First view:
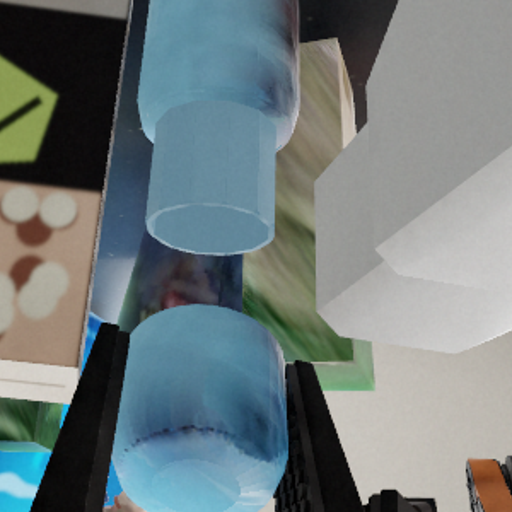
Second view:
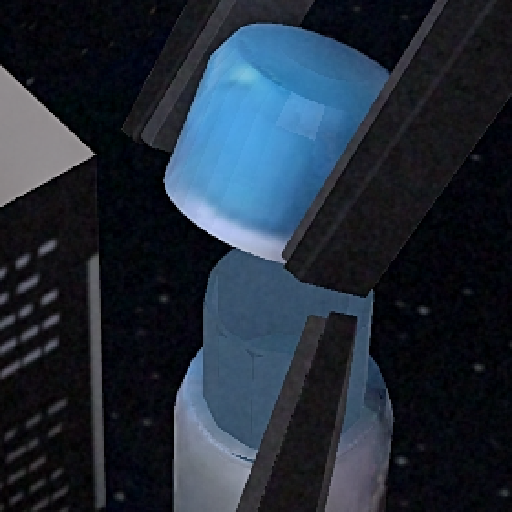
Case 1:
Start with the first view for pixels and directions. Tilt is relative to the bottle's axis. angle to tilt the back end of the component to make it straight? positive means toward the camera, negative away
-28°
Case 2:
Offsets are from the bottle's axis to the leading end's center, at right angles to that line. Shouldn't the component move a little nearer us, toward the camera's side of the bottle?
Yes
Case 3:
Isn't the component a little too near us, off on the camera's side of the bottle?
No
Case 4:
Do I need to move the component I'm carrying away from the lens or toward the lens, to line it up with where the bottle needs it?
I need to move it toward the lens.
